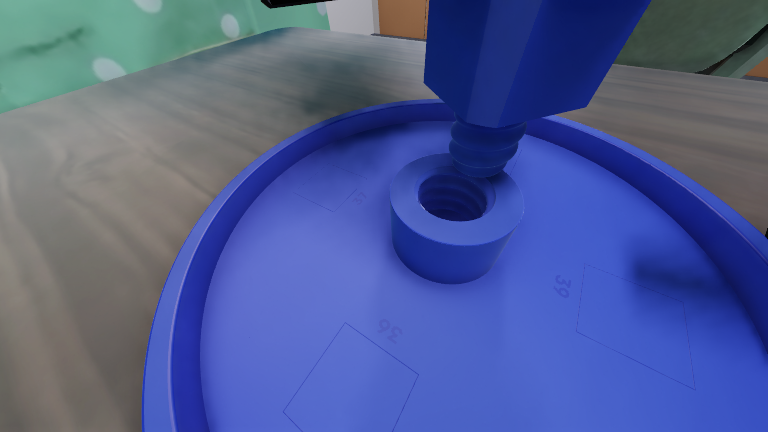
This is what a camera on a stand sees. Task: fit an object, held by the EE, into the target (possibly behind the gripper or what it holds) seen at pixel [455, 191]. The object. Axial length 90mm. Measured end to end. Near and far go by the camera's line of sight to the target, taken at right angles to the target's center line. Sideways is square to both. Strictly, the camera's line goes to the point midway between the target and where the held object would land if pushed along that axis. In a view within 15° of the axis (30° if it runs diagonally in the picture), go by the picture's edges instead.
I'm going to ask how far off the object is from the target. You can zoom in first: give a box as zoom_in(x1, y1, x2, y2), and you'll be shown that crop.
zoom_in(290, 0, 590, 300)
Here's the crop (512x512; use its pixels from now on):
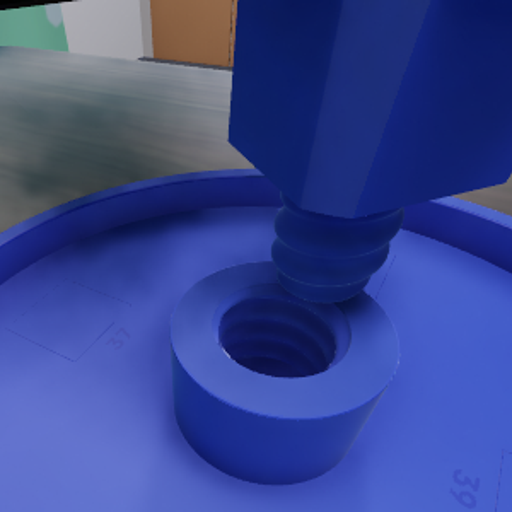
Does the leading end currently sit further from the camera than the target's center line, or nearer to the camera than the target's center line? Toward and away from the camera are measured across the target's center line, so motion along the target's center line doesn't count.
Further
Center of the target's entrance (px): (281, 326)
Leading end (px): (317, 280)
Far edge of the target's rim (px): (293, 286)
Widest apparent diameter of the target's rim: 137 px
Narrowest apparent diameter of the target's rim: 91 px
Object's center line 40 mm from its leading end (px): (389, 47)
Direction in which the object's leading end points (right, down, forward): [0.05, 0.64, 0.77]
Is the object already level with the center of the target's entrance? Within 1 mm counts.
Yes
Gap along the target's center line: 0.7 mm
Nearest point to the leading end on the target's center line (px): (282, 324)
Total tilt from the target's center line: 1°
